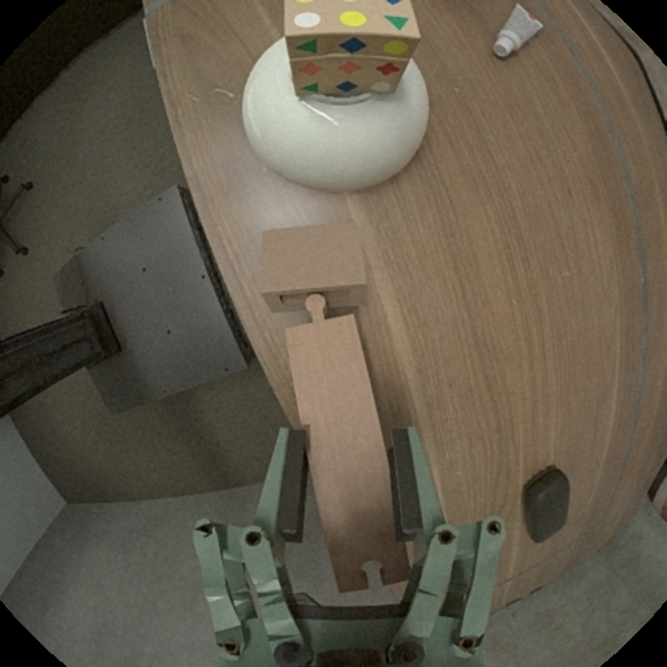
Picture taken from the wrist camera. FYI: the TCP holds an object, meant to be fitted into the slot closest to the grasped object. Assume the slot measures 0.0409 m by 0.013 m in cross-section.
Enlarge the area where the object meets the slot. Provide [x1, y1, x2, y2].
[120, 240, 450, 570]
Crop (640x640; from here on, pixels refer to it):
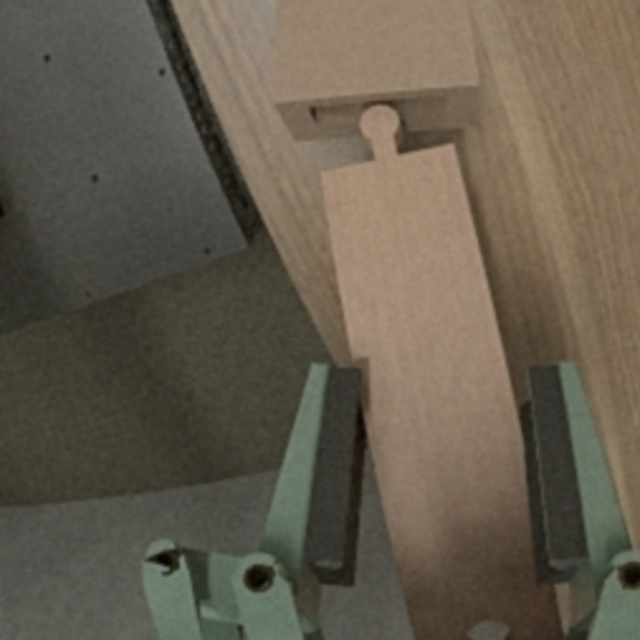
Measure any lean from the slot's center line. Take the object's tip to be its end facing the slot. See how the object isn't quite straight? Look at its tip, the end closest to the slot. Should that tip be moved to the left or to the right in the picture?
Right
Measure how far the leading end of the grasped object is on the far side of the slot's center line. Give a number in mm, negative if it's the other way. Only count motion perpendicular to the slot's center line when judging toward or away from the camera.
-0.2
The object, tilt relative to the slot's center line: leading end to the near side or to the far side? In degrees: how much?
1 deg to the far side
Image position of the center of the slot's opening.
[379, 110]
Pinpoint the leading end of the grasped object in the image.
[378, 112]
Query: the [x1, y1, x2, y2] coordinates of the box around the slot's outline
[308, 95, 447, 125]
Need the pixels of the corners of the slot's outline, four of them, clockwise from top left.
[308, 107], [447, 95], [445, 113], [315, 125]
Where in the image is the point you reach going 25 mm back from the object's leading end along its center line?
[393, 189]
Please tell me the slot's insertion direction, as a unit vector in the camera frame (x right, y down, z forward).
[-0.08, -0.94, 0.32]
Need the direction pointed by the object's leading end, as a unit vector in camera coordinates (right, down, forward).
[-0.20, -0.92, 0.33]
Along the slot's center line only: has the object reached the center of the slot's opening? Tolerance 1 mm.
yes
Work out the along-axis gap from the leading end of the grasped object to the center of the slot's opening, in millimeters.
0.9
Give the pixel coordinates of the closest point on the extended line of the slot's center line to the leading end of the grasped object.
[379, 112]
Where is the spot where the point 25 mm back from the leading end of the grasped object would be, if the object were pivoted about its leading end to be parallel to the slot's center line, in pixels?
[383, 191]
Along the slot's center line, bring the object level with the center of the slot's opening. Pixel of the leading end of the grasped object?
[378, 110]
